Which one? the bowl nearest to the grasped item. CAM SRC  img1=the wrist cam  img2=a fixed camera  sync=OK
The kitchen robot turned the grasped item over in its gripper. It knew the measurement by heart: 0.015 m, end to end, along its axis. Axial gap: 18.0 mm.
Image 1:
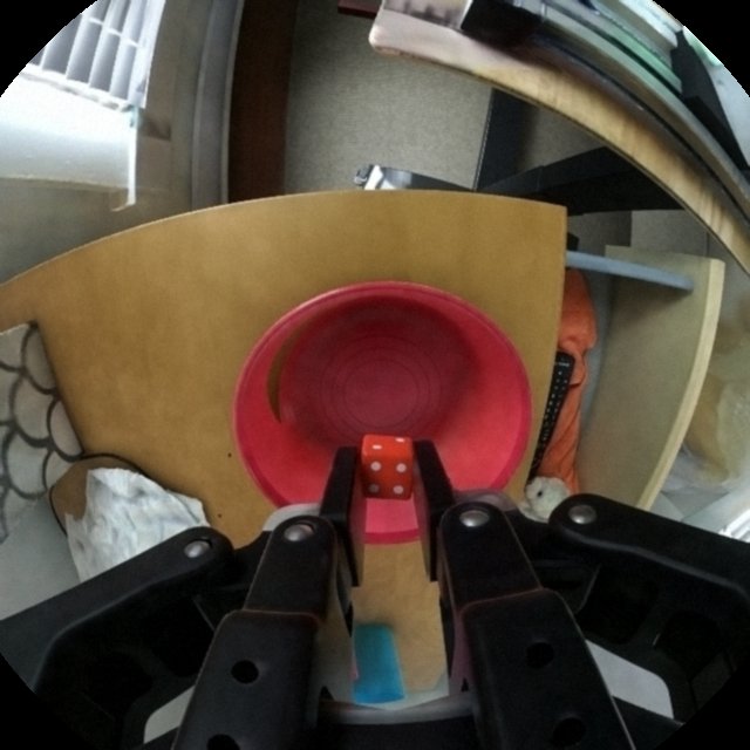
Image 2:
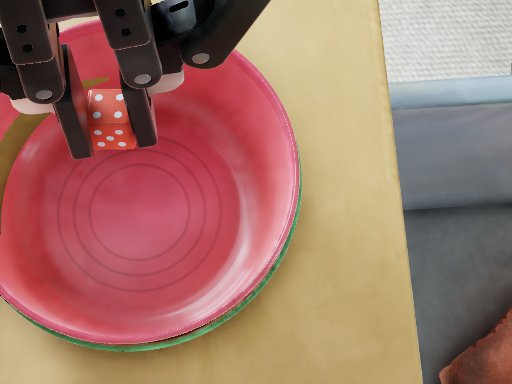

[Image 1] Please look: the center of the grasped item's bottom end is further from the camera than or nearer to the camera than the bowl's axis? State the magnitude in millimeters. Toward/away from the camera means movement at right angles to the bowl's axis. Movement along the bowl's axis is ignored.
8.3 mm nearer

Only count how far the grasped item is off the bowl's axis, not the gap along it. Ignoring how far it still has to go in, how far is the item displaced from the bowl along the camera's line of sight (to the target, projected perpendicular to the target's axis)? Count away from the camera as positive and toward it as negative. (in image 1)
-8.3 mm

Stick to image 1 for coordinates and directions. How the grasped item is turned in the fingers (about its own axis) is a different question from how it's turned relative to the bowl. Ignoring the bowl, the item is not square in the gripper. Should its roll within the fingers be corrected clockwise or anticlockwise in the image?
Anticlockwise

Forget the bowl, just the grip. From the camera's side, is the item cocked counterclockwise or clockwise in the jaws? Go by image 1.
clockwise

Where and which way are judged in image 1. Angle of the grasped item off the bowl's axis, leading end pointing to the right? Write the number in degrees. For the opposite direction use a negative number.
0.9

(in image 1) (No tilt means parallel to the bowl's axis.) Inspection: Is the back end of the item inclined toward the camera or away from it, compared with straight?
The back end is inclined 13.4° toward the camera.

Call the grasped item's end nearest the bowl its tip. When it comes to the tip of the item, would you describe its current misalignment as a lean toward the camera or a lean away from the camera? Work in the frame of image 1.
Away

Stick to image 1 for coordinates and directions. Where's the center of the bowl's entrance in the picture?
(387, 445)

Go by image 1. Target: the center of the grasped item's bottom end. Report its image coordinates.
(386, 456)

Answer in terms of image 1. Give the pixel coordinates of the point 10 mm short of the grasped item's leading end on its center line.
(387, 470)

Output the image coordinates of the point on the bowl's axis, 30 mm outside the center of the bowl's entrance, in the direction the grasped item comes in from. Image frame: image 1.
(393, 500)

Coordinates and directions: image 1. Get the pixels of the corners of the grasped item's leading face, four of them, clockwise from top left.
(364, 433), (412, 436), (407, 478), (361, 475)

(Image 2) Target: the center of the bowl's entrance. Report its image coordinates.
(126, 172)

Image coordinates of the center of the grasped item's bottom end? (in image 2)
(115, 132)

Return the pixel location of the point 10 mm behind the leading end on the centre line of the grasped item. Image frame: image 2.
(111, 115)

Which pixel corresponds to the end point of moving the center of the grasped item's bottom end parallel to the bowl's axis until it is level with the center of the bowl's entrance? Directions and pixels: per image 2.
(121, 150)

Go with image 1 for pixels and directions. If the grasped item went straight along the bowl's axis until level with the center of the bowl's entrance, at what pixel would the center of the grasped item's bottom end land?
(383, 427)
